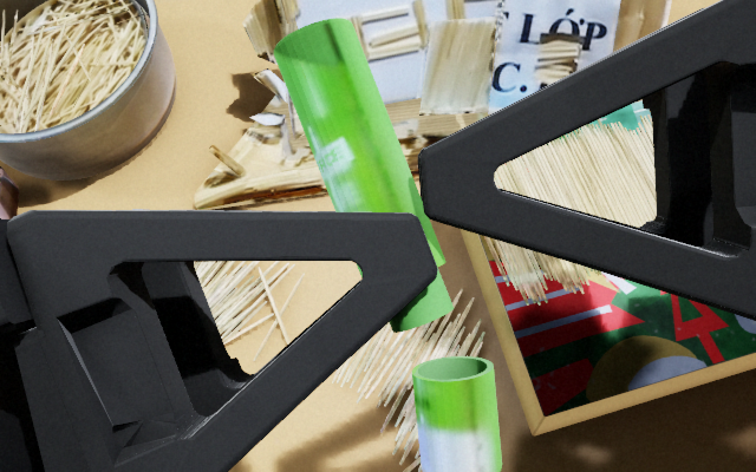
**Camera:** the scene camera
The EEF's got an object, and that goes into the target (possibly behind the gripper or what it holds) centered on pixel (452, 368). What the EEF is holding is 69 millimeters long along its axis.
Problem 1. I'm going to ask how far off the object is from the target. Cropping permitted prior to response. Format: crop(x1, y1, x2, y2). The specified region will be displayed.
crop(230, 60, 590, 420)
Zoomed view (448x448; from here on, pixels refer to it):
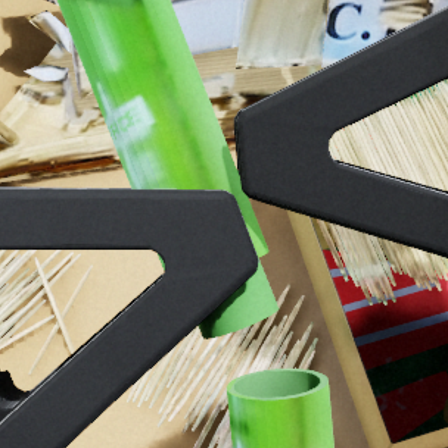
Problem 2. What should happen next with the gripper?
Tilt the object's back end 16° right and 5° to the near side, pivoting on its leading end. Shift the object 5 mm right and 4 mm to the far side. Then slide it straight in.
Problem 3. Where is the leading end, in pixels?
[241, 323]
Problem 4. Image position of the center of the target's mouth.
[276, 383]
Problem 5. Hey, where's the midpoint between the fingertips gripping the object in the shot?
[245, 225]
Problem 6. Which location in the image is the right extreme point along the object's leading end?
[279, 308]
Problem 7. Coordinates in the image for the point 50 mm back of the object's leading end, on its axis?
[138, 65]
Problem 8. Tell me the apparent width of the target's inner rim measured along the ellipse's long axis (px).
86 px
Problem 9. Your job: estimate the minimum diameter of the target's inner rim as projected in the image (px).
26 px
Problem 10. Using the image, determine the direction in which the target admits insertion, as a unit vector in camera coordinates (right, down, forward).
[0.11, 0.99, 0.11]
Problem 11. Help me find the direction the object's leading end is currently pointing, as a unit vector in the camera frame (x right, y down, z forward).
[0.37, 0.93, 0.01]
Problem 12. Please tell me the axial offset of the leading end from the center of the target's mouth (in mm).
13 mm
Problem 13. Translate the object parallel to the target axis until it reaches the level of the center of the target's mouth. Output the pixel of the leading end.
[248, 392]
